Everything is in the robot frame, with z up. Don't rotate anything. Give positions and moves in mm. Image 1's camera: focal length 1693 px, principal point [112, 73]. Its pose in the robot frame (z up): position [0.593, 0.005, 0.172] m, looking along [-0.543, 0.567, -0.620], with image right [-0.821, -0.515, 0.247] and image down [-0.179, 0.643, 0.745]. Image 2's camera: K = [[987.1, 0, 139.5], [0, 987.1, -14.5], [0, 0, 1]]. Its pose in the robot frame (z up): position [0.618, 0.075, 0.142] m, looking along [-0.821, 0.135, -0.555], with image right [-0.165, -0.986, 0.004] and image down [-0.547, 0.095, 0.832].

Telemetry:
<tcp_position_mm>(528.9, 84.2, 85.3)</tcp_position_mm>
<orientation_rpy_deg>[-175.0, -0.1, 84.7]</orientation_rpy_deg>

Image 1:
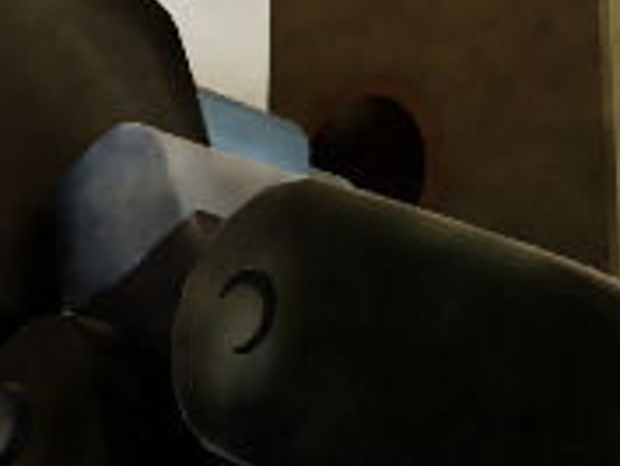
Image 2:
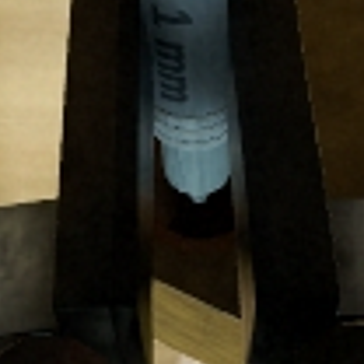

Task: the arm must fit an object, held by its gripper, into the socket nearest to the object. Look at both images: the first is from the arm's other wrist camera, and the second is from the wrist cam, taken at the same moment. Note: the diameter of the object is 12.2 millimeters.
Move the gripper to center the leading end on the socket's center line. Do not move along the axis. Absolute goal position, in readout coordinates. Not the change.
(528.9, 84.0, 82.4)
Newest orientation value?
[-175.0, -0.1, 84.7]
